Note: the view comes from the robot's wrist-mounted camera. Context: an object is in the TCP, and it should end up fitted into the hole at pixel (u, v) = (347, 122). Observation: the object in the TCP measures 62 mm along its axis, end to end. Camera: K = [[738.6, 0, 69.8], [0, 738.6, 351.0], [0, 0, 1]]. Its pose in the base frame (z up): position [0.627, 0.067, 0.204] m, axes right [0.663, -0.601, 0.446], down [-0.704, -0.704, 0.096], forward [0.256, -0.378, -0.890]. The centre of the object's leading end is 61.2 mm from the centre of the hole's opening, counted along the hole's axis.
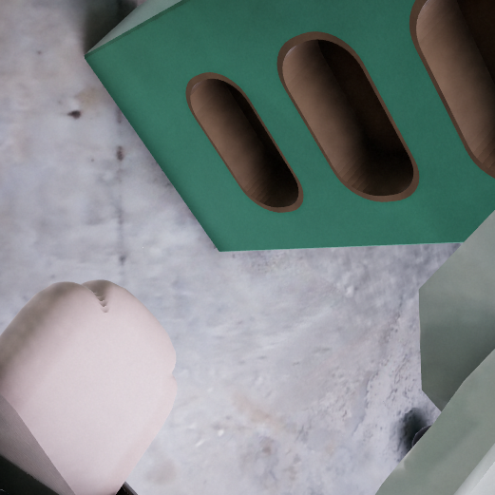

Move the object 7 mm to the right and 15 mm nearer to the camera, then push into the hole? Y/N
No. Tilt the object's back end 6° to the left, pivoting on its leading end. Then make that move, and guide it straight in.

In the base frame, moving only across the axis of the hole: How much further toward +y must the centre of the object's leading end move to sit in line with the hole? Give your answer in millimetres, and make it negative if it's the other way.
0

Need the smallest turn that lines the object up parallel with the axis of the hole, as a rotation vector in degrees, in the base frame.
[0, -3, -5]

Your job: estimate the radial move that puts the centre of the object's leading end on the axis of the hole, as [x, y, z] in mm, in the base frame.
[0.0, 0.5, 16.3]

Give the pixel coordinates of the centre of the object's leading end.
[138, 306]

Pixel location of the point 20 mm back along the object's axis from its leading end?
[87, 375]

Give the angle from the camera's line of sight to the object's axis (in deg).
69

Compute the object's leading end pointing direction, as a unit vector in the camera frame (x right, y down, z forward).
[0.58, -0.77, 0.27]

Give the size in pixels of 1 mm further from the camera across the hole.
3.2

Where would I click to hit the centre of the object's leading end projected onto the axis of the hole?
[178, 308]

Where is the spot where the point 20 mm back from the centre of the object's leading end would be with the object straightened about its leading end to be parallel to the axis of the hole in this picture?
[79, 369]

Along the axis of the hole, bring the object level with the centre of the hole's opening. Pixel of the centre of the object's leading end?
[296, 136]
